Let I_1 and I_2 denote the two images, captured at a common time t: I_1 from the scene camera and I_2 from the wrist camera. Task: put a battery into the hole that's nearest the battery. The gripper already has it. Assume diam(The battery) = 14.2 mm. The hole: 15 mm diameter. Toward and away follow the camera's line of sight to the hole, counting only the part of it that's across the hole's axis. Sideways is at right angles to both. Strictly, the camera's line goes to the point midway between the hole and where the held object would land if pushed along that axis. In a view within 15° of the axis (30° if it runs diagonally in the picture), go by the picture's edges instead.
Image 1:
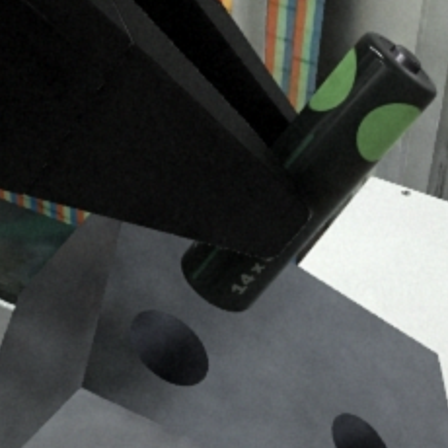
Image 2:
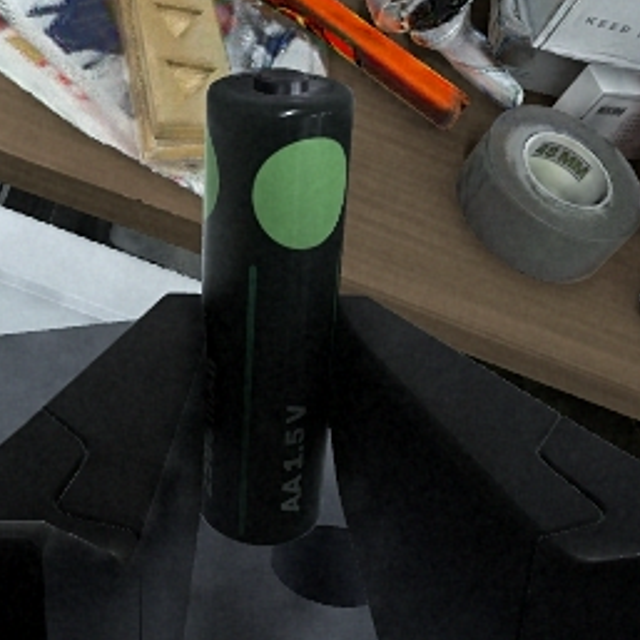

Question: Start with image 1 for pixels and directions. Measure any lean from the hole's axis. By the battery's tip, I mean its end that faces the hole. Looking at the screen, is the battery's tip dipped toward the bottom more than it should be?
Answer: Yes
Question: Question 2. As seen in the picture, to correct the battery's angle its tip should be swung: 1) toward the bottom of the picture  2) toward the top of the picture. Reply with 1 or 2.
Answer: 2
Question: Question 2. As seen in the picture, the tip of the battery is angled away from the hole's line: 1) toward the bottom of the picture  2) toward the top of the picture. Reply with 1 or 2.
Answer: 1
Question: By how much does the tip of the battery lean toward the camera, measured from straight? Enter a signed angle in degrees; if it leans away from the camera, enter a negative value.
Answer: 2°
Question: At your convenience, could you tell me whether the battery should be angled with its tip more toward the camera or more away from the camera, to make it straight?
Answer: Away
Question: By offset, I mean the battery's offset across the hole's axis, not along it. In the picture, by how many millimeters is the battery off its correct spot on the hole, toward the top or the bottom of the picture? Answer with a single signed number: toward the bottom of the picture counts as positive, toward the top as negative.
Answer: -2.3 mm
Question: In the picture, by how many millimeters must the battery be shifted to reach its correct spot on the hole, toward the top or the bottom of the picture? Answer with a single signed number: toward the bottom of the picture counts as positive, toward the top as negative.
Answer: +2.3 mm
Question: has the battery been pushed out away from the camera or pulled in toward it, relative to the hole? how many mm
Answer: pushed out away from the camera, 9.5 mm
